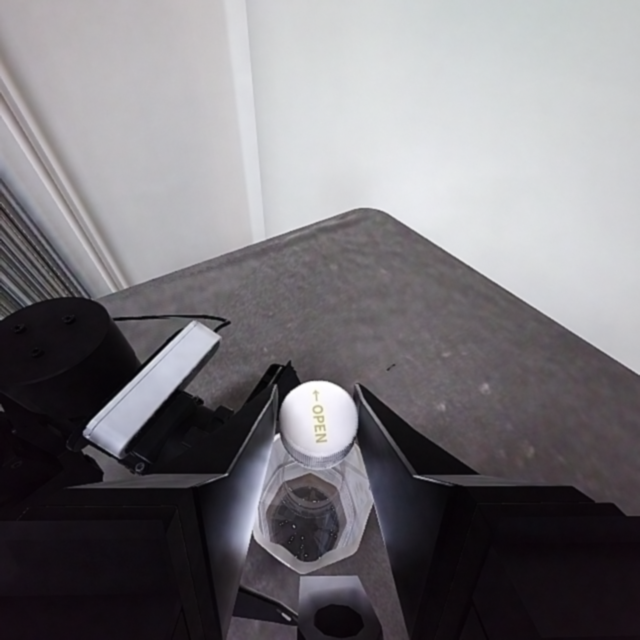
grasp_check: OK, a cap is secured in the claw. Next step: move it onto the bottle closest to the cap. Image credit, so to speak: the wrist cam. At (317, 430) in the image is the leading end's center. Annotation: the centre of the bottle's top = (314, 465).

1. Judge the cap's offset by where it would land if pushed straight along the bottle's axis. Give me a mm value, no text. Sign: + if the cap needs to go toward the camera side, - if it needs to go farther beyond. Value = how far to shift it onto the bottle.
12.5
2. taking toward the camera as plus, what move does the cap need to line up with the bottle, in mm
+12.5 mm
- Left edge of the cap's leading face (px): (281, 425)
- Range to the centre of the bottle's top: 12.7 cm
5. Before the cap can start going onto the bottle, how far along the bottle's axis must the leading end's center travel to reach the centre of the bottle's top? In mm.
Can't tell exactly from nearly end-on: about 0 to 13 mm. A look from the side would help.
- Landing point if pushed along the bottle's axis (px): (317, 432)
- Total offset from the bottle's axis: 12.5 mm
